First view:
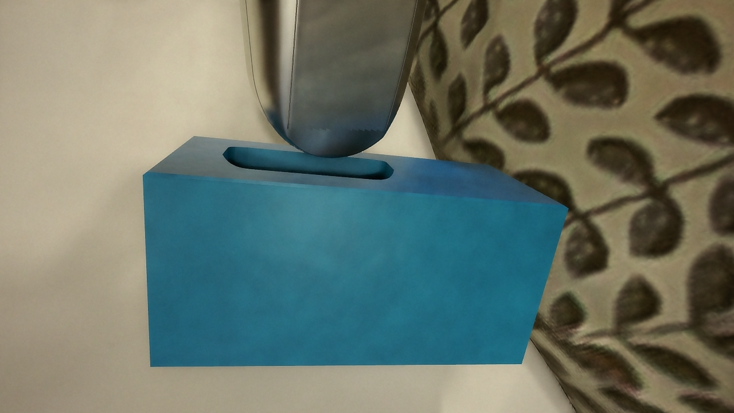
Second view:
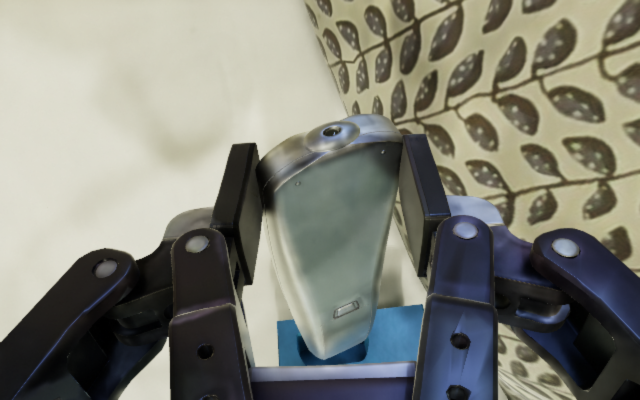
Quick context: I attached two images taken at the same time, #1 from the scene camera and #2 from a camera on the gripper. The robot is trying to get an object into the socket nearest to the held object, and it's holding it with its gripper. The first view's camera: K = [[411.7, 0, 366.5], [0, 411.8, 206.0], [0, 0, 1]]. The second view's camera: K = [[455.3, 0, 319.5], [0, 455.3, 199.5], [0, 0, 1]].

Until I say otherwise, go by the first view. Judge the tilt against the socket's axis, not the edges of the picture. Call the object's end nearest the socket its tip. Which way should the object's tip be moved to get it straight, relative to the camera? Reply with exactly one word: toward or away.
toward
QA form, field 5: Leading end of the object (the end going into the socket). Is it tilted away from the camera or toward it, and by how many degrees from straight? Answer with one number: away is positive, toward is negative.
6°
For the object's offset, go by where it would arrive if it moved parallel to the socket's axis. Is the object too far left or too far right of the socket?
right
